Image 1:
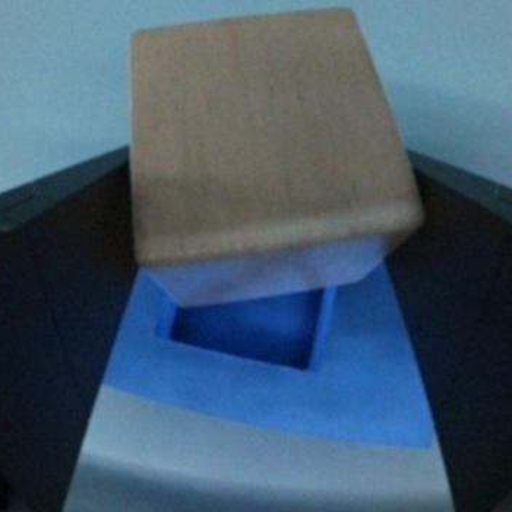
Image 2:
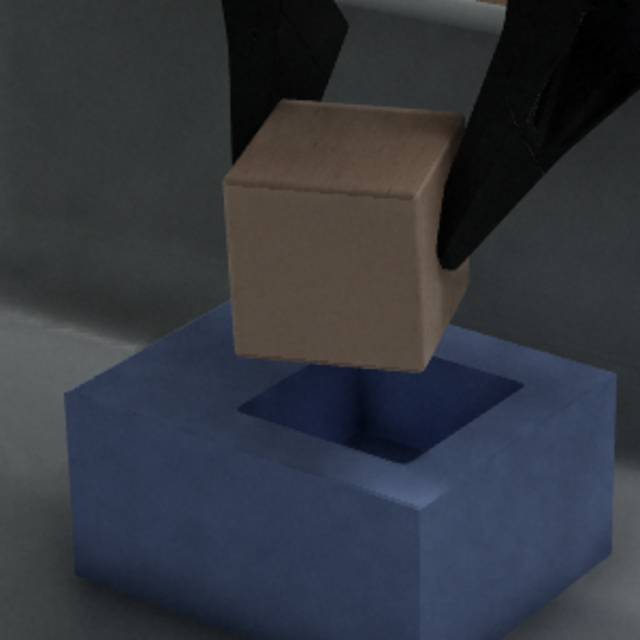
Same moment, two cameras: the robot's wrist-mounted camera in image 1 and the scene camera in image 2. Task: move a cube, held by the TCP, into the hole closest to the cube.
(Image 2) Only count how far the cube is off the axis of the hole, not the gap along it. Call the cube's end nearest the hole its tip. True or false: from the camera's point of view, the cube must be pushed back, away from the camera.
True
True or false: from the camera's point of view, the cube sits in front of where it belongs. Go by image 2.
True
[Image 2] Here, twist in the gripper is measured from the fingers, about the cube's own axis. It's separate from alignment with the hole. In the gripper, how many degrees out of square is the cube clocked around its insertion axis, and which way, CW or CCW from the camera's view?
8.8° CCW
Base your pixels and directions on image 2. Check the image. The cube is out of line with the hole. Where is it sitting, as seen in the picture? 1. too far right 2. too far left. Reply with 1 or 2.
2
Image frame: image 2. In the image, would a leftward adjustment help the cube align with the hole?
No
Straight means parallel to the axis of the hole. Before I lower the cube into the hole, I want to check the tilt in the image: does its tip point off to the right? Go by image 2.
Yes
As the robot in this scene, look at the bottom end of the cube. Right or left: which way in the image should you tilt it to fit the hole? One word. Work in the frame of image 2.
left
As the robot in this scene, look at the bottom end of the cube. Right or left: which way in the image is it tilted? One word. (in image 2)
right
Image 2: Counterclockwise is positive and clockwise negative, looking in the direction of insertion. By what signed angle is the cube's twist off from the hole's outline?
+20.5°
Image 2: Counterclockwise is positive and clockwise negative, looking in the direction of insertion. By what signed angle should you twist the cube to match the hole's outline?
-20.5°
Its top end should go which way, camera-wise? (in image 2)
Away from the camera.
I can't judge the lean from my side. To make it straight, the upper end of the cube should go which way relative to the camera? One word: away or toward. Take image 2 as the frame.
away
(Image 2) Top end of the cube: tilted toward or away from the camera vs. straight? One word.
toward
